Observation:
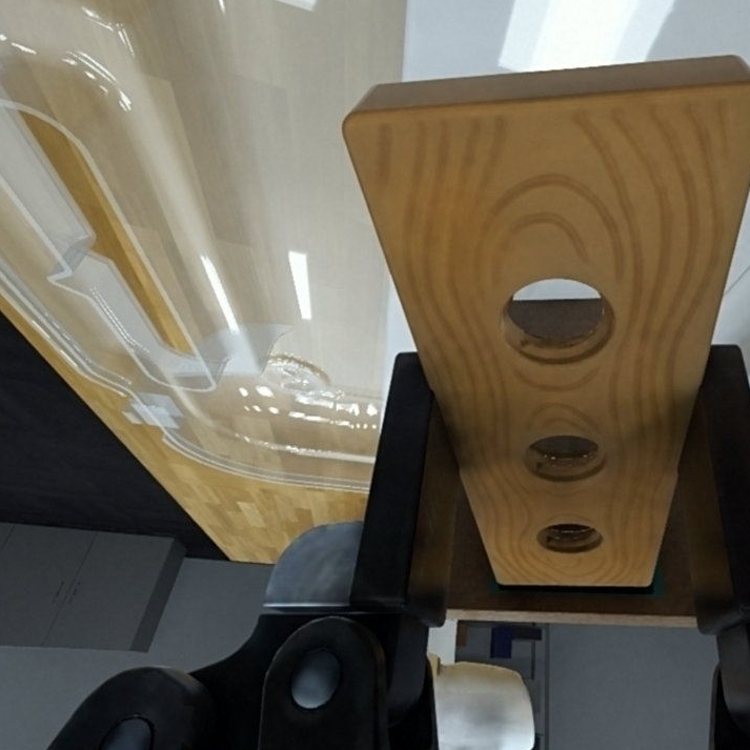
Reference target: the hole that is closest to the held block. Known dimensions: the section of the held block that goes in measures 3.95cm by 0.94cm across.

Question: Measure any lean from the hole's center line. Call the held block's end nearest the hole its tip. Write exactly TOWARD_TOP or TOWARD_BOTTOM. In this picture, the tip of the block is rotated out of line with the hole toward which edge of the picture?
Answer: TOWARD_BOTTOM
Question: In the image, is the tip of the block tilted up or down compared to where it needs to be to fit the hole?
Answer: down
